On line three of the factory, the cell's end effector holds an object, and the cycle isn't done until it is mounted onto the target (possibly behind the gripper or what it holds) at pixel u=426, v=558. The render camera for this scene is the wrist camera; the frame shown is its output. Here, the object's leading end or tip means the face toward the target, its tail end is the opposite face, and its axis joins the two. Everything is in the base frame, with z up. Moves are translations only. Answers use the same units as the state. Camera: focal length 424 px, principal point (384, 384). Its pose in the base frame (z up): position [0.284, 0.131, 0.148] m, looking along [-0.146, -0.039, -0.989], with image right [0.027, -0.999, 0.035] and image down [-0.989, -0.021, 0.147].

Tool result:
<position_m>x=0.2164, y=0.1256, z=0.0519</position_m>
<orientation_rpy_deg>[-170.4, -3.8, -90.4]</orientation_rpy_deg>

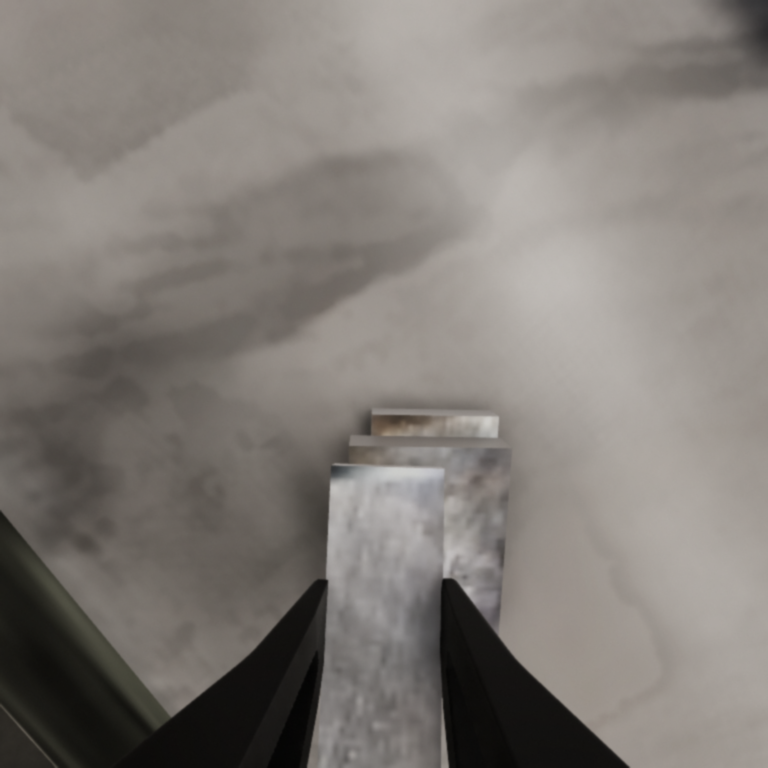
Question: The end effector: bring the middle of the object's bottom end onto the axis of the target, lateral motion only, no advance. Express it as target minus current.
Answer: x=-0.0005, y=-0.0145, z=0.0000
